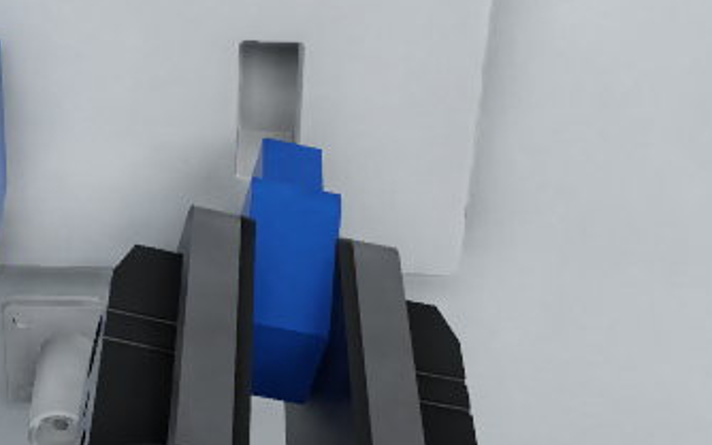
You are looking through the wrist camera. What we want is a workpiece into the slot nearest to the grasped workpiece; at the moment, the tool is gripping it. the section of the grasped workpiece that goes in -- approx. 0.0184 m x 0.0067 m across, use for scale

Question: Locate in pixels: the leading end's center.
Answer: (272, 206)
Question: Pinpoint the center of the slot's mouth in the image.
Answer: (269, 112)
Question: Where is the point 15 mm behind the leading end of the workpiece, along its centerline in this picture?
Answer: (273, 293)
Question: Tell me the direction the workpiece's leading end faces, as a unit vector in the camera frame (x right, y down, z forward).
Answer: [0.02, -0.54, 0.84]
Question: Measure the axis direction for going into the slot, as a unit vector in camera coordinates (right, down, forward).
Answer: [0.01, -0.53, 0.85]
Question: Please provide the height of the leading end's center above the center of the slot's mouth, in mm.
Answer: 12 mm
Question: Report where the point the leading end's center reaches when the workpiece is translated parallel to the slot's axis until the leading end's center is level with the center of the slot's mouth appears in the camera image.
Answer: (271, 146)
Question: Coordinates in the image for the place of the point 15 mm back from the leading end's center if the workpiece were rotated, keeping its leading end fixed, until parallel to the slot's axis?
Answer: (274, 292)
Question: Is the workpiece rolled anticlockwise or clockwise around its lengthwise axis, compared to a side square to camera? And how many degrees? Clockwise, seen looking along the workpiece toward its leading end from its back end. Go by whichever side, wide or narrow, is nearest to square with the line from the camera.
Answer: clockwise, 14 degrees
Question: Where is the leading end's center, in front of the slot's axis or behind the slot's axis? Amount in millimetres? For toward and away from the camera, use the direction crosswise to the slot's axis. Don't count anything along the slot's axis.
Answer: behind, 5 mm
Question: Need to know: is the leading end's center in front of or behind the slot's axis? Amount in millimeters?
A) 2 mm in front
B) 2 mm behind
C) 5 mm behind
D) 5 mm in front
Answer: C
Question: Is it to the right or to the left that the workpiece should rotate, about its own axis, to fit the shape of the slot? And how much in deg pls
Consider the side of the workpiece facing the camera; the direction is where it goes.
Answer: left, 13 degrees
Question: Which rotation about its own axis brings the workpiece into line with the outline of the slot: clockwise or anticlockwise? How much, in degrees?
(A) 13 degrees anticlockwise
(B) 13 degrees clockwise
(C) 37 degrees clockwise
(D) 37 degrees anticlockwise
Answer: A
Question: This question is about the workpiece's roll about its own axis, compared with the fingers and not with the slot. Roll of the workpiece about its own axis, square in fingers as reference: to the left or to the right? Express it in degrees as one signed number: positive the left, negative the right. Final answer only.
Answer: +1
